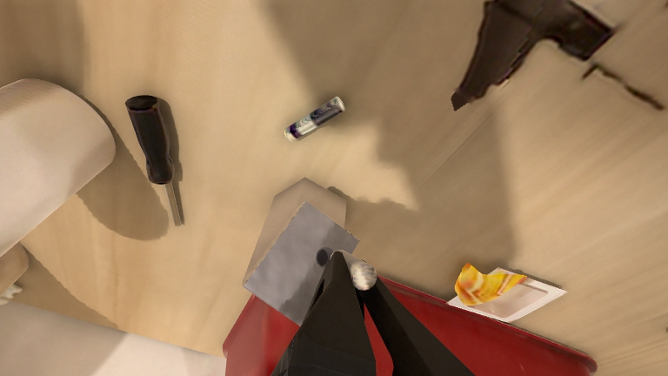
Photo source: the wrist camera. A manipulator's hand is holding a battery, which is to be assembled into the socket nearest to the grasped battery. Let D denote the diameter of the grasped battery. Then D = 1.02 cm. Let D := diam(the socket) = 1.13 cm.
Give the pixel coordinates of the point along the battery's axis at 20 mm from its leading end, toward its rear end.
(348, 265)

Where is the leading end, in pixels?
(338, 259)

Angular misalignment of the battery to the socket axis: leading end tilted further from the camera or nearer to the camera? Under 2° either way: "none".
further

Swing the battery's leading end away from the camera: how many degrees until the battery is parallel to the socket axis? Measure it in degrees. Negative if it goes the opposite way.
-4

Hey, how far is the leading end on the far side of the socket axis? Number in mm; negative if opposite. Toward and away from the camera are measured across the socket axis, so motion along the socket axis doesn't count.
3.3

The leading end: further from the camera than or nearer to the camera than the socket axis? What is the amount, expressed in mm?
3.3 mm further

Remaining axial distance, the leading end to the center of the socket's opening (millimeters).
Unclear from nearly end-on: about 9 to 28 mm. A side view would settle it.

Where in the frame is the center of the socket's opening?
(325, 257)

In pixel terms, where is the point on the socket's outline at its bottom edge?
(325, 267)

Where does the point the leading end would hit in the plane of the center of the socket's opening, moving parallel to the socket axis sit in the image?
(331, 258)

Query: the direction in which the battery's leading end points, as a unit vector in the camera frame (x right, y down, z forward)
[-0.21, 0.07, 0.98]

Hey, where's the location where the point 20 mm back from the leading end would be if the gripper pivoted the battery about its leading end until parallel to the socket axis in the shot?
(351, 259)
